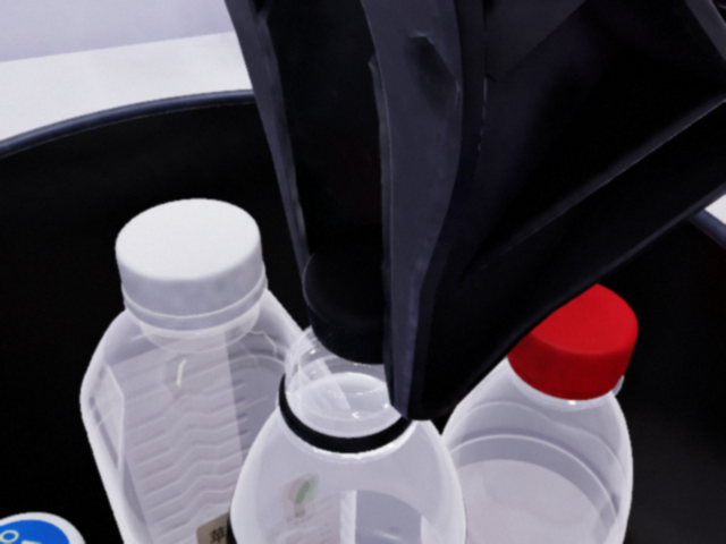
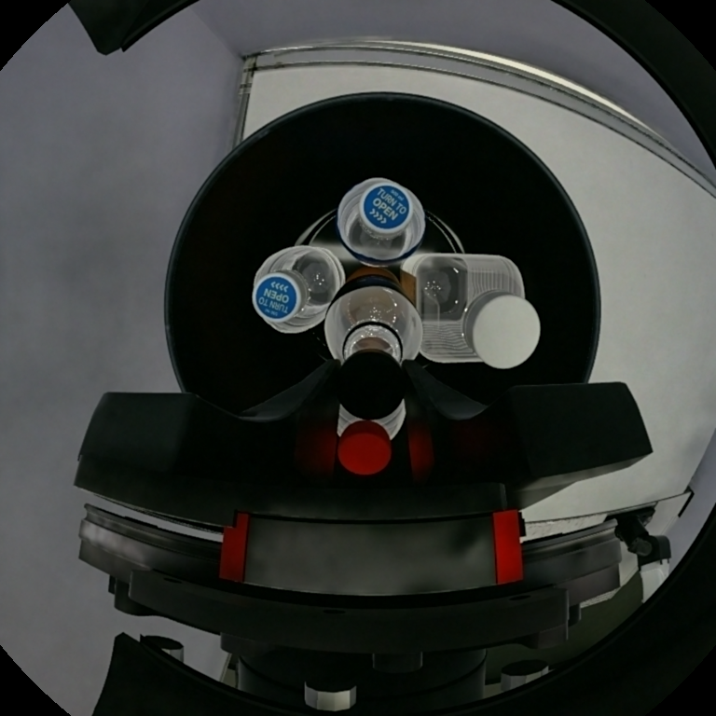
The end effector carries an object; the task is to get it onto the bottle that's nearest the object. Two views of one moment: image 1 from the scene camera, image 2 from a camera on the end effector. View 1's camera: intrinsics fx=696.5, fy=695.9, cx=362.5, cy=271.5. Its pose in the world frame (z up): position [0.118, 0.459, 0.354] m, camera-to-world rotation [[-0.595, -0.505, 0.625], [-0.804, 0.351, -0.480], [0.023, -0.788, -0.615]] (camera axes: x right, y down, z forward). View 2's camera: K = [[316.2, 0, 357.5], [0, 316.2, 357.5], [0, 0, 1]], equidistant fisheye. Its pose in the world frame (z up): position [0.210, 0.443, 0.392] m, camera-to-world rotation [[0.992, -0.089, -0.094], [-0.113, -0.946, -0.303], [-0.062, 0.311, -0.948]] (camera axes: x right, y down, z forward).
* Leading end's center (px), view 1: [382, 308]
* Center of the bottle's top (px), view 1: [349, 353]
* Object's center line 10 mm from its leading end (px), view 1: [377, 273]
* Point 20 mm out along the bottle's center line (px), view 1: [350, 279]
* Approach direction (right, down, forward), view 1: [-0.02, 0.79, 0.61]
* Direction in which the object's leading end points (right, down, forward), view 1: [0.12, 0.73, 0.67]
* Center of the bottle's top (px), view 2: [371, 358]
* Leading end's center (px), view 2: [371, 381]
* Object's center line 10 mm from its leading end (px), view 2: [370, 386]
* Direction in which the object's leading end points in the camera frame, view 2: [0.06, -0.15, 0.99]
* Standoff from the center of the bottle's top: 9.5 mm
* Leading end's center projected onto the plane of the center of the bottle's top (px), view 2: [371, 373]
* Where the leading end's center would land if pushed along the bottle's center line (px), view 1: [380, 341]
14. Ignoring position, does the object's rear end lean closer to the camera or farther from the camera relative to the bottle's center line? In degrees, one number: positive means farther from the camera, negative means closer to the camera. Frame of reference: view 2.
-10
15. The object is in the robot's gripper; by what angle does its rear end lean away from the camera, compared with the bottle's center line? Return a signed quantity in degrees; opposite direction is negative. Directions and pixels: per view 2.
-10
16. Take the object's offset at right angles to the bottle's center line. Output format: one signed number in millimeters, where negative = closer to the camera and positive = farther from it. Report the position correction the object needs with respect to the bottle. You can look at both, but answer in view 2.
-7.5
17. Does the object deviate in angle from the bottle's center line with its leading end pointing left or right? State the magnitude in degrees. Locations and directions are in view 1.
Right, 8 degrees
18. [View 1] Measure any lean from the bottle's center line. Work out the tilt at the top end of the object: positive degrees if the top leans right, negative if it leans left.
-8°
